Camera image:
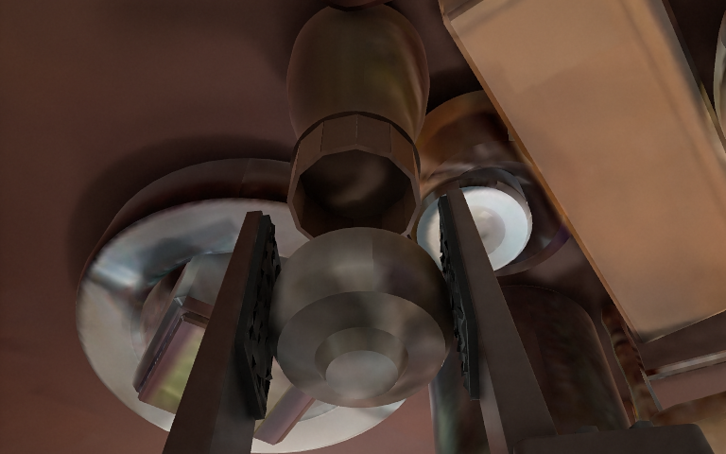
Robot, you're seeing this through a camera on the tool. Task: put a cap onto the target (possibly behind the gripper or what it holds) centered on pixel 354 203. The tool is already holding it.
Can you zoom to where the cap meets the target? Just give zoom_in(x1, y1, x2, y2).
zoom_in(180, 84, 550, 454)
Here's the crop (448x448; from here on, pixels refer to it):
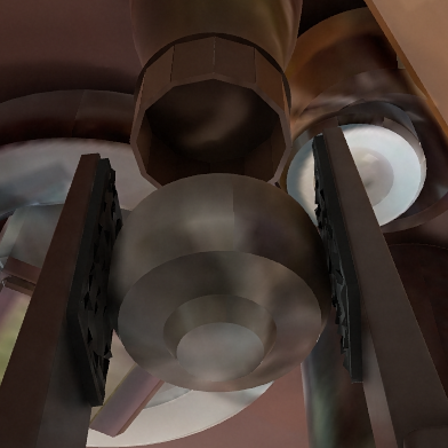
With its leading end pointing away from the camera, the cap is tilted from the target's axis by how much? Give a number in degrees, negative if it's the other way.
-1
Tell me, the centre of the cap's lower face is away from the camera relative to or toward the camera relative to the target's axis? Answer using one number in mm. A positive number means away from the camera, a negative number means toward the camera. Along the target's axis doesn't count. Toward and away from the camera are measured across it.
6
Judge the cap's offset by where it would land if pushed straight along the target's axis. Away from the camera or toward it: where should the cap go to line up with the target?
Toward it
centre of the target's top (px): (211, 144)
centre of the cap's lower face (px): (218, 253)
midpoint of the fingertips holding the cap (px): (216, 188)
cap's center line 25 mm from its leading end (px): (220, 348)
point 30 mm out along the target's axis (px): (208, 229)
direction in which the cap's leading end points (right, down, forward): [-0.02, -0.60, 0.80]
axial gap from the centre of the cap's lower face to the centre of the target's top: 30 mm
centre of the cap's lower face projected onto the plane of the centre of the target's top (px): (219, 167)
